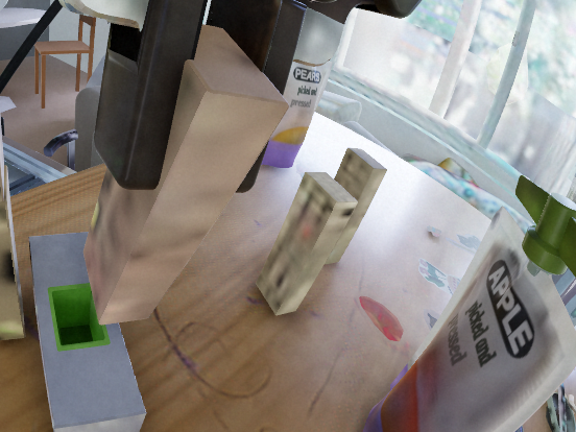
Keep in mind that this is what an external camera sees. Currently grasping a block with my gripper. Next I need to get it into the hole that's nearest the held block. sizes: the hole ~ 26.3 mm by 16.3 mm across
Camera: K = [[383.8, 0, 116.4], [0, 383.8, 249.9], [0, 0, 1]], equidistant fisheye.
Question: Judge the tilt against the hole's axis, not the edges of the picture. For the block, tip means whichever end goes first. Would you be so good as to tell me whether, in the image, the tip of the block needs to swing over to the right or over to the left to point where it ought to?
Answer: It needs to swing 8° over to the right.

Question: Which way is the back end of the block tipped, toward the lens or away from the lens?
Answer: Toward the lens

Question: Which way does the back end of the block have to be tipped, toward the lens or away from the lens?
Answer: Away from the lens

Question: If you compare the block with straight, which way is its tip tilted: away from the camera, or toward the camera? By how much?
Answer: Away from the camera, 14 degrees

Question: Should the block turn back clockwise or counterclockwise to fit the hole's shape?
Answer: clockwise

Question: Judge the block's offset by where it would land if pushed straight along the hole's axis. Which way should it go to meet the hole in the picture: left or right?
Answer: Left

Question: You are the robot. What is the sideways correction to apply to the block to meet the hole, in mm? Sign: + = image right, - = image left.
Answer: -12 mm

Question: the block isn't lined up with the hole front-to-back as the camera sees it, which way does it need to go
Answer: back, away from the camera

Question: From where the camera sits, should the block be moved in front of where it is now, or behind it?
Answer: behind

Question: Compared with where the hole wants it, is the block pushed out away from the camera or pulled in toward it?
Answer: Pulled in
